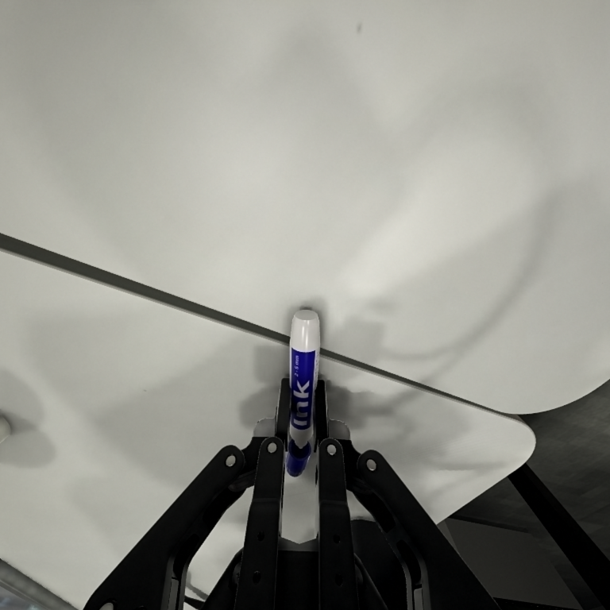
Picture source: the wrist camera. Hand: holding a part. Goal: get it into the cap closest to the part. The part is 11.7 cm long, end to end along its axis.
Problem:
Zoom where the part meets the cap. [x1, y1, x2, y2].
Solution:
[240, 380, 340, 480]
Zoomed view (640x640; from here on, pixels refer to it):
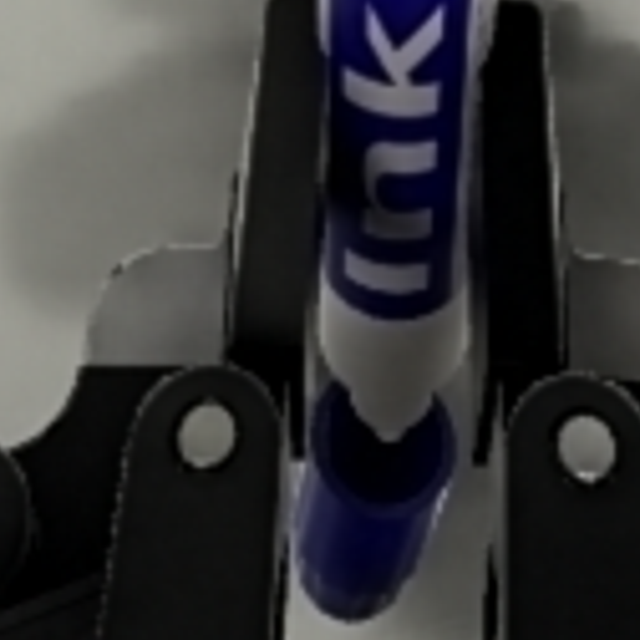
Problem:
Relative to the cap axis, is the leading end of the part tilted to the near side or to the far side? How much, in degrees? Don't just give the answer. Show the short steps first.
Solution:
Leading end at [389, 424]
50 mm back along its center line: [402, 136]
If it were straight, that would be at [469, 138]
The difference has a component of 16.7 px to the near side
At about 7.55 px/mm, that's 16.7 / 7.55 = 2.2 mm
Its rear end leans asin(2.2 / 50) = 3° that way, so its leading end points to the far side
Final answer: 3 degrees to the far side
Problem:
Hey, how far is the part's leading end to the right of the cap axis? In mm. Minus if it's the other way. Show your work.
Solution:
Leading end at [389, 424], cap at [383, 437]
Gap along the axis ≈ 2.9 mm
Pushed straight in, it lands at [385, 438]
Its miss has a component of 2.2 px right
Scale that way ≈ 8.22 px/mm
Offset = 2.2 / 8.22 = 0.3 mm
Final answer: 0.3
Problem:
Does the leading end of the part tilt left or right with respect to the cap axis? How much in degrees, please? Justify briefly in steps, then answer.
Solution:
Leading end at [389, 424]
50 mm back along its center line: [402, 136]
If it were straight, that would be at [469, 138]
The difference has a component of 65.1 px left
At about 9.42 px/mm, that's 65.1 / 9.42 = 6.9 mm
Its rear end leans asin(6.9 / 50) = 8° that way, so its leading end points right
Final answer: 8 degrees right
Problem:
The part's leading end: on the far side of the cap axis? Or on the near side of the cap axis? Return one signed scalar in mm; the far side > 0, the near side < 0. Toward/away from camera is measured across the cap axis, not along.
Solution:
0.0
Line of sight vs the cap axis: 32 degrees
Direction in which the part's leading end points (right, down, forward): [-0.04, 0.90, 0.42]
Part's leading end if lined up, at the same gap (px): [387, 423]
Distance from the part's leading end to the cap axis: 0.3 mm
